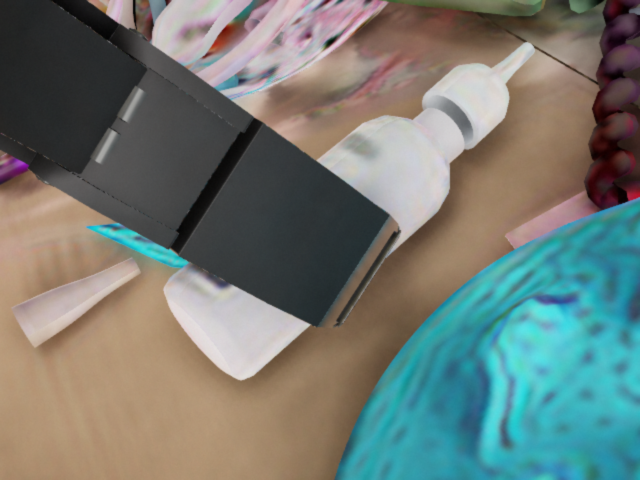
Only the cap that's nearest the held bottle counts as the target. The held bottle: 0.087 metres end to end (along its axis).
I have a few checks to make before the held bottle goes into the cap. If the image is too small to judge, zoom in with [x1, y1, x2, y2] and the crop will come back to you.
[350, 60, 510, 220]
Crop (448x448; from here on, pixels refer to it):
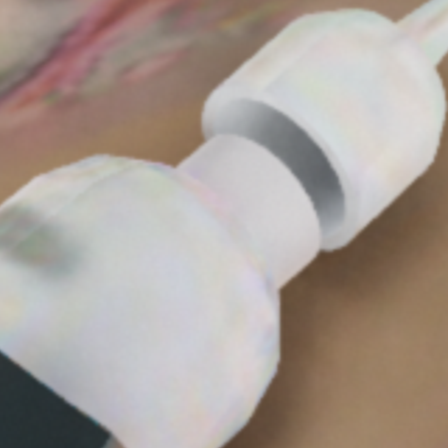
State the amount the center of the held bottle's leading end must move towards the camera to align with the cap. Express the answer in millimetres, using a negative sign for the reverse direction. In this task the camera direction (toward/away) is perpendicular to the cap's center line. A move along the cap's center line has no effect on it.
1
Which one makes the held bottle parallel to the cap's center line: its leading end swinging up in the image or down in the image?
Up
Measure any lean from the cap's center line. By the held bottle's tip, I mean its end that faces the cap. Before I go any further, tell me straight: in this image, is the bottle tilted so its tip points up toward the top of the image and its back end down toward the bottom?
No
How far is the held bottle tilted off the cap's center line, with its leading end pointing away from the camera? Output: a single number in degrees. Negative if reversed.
1
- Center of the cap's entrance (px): (278, 169)
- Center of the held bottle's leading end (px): (259, 200)
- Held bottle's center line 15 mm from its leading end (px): (154, 289)
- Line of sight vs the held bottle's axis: 59°
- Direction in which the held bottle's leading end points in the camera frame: [0.72, -0.61, 0.33]
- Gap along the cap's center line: 3 mm
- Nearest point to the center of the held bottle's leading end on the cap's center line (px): (257, 188)
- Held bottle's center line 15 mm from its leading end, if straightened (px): (157, 294)
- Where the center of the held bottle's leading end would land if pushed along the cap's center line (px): (280, 181)
